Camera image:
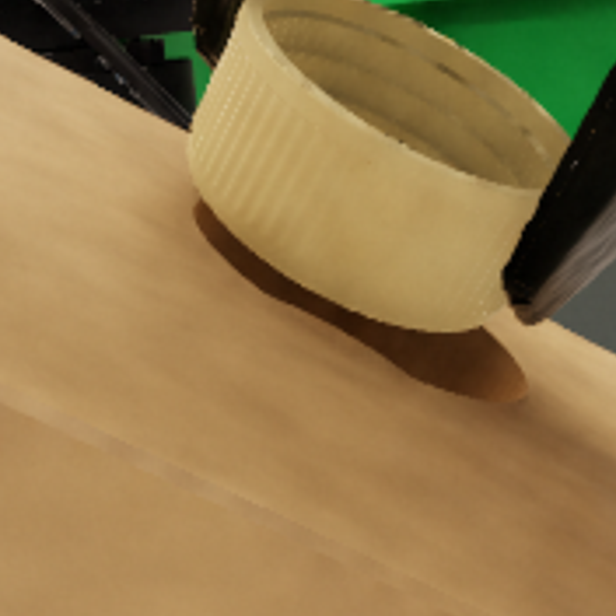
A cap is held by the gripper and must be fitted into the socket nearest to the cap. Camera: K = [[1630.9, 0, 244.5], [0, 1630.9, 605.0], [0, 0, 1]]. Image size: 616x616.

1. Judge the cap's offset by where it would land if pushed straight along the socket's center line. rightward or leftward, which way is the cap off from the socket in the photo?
leftward

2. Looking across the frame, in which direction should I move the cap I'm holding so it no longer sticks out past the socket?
To the right.

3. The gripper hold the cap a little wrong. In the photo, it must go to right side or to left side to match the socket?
Right side

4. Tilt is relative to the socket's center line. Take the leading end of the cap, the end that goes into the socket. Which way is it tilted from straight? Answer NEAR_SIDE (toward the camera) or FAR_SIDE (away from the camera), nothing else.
FAR_SIDE

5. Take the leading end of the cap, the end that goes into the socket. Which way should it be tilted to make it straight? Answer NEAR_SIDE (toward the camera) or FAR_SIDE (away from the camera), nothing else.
NEAR_SIDE
